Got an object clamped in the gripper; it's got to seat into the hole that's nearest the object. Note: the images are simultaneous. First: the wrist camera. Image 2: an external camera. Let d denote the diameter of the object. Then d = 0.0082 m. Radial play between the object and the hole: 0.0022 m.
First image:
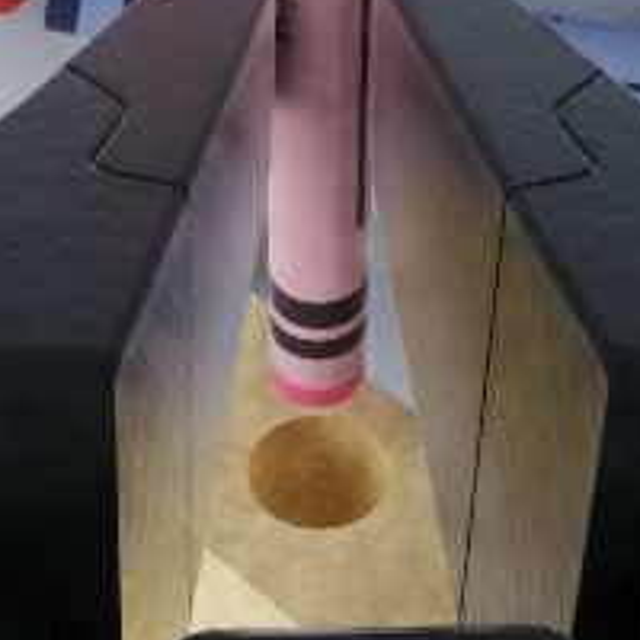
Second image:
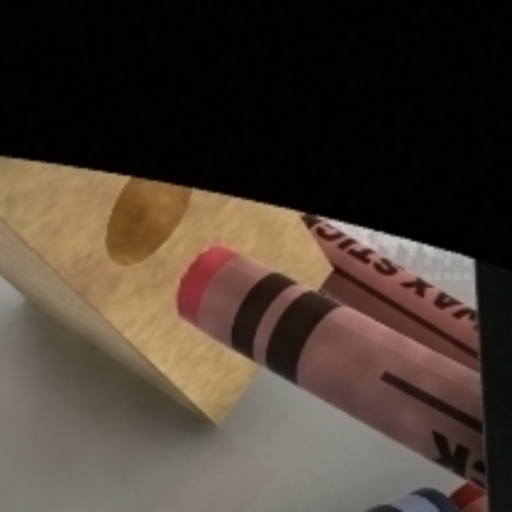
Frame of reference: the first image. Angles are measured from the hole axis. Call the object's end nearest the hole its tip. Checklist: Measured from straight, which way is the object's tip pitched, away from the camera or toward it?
The tip is pitched 3° away from the camera.
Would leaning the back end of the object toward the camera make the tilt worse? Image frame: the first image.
Yes
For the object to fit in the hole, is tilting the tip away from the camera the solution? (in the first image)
No
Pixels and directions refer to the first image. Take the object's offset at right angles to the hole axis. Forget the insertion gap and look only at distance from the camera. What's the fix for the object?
Move it toward the camera.
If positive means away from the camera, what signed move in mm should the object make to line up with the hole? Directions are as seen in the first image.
-4.6 mm
